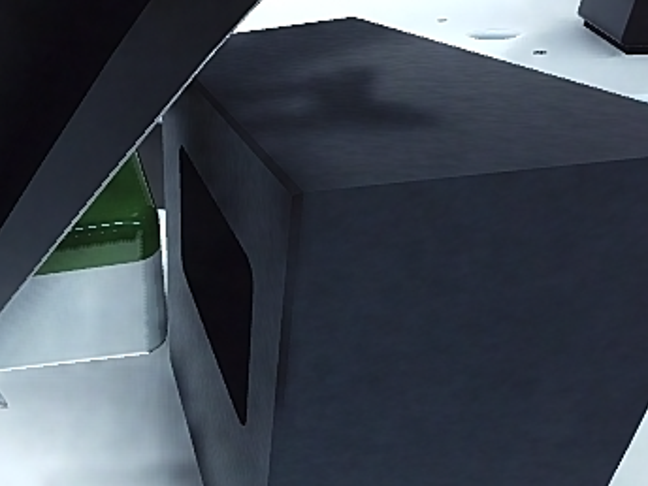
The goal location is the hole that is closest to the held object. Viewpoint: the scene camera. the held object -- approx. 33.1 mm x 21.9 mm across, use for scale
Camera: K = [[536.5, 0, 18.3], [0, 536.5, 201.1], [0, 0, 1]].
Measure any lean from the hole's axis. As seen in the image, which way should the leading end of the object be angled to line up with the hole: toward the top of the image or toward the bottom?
bottom
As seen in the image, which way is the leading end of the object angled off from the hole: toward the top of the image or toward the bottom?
top
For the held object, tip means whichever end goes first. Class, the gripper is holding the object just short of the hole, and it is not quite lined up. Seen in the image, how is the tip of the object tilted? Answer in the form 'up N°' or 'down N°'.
up 3°
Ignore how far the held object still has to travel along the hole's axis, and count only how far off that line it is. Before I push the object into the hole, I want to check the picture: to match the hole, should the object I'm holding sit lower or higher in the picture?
lower
